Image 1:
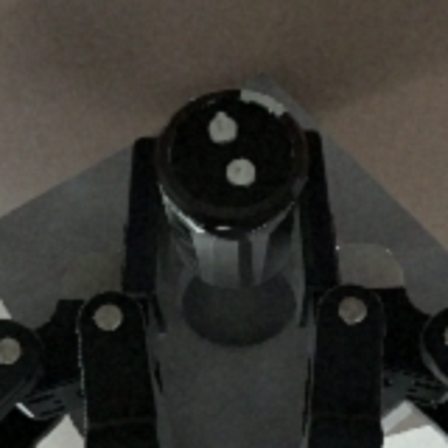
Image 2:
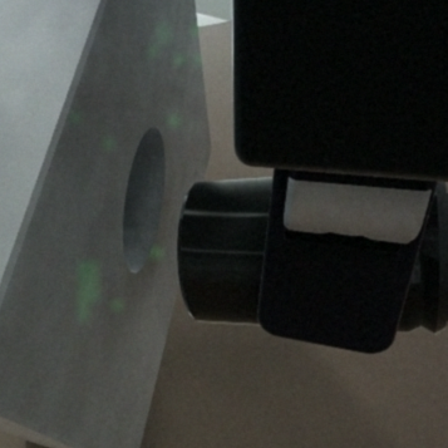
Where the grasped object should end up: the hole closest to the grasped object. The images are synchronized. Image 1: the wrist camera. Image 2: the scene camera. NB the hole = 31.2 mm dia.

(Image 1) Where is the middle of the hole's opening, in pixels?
x=237, y=291
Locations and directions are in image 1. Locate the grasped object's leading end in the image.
x=234, y=231
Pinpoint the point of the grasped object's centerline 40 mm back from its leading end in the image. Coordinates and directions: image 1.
x=232, y=160
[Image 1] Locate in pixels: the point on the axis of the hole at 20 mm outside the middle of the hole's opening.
x=236, y=252
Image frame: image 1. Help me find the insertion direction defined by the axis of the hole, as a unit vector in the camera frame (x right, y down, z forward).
[0.00, 0.60, 0.80]
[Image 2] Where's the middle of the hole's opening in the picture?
x=146, y=201
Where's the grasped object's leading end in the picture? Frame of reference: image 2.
x=196, y=252
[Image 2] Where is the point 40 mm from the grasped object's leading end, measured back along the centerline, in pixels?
x=415, y=250
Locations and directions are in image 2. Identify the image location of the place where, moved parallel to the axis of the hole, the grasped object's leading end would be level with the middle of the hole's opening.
x=146, y=244
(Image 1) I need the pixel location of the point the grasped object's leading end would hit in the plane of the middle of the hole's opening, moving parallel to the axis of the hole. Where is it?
x=235, y=253
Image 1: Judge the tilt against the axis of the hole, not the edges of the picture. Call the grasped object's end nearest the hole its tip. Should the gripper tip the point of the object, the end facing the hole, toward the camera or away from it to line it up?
Toward the camera
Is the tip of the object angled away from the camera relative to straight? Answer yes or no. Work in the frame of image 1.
yes
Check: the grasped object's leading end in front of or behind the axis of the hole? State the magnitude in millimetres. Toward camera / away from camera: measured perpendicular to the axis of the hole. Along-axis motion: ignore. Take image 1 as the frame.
Behind, 11.0 mm
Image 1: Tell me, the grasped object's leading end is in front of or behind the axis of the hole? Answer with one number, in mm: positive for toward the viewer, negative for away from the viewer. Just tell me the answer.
-11.0
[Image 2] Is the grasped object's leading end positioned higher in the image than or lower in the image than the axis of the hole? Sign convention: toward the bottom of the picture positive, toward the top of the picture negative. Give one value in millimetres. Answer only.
9.4
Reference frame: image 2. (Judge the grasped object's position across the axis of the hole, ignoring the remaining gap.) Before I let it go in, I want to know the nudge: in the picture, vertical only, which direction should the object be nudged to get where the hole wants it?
Up
